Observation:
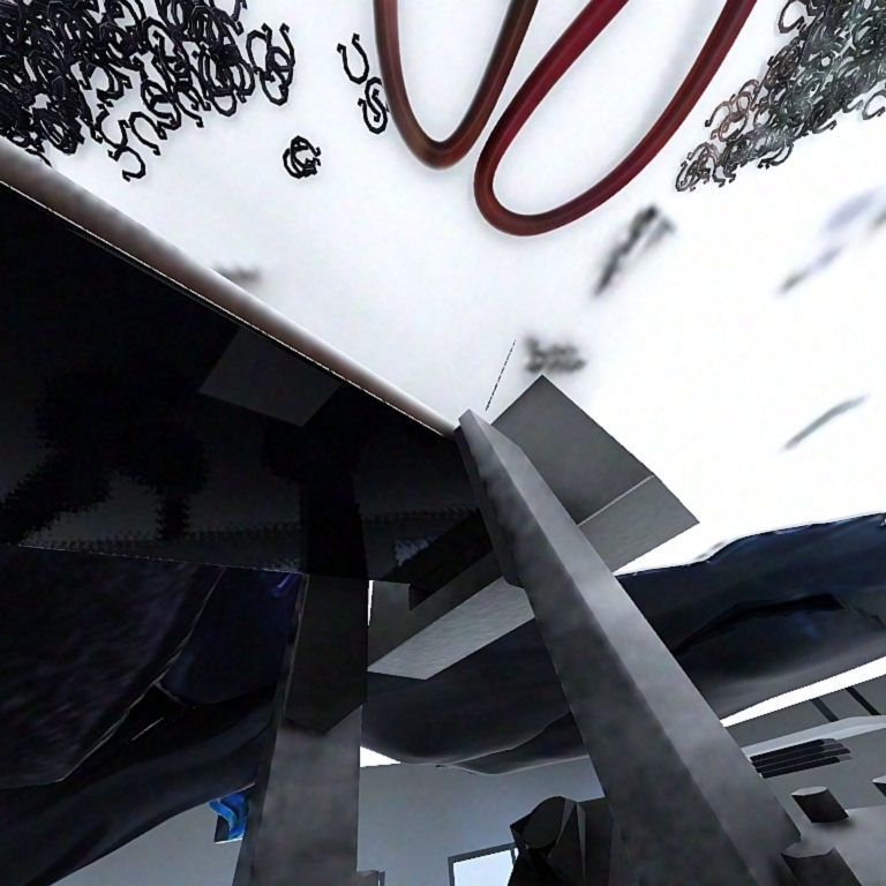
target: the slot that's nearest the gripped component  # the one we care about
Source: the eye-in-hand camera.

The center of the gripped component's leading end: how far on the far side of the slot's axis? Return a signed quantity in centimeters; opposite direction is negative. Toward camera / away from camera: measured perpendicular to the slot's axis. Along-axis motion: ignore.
-0.78
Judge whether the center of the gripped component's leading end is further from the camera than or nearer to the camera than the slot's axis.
nearer
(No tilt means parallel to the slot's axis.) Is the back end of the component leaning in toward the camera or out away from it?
toward
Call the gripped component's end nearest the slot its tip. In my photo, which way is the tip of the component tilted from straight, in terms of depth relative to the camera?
Away from the camera
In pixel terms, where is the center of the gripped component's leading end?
(471, 533)
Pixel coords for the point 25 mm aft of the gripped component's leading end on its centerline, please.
(428, 521)
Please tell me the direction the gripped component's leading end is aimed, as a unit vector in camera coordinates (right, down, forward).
[0.69, 0.38, 0.61]
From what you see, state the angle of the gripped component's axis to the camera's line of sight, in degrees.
41
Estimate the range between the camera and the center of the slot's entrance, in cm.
13.4 cm
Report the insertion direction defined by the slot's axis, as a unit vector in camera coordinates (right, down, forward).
[0.75, 0.49, 0.45]
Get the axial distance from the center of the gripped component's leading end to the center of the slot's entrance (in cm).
0.56
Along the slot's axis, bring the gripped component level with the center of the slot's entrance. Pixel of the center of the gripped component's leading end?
(480, 538)
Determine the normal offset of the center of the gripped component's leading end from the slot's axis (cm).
1.41
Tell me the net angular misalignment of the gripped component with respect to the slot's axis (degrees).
12
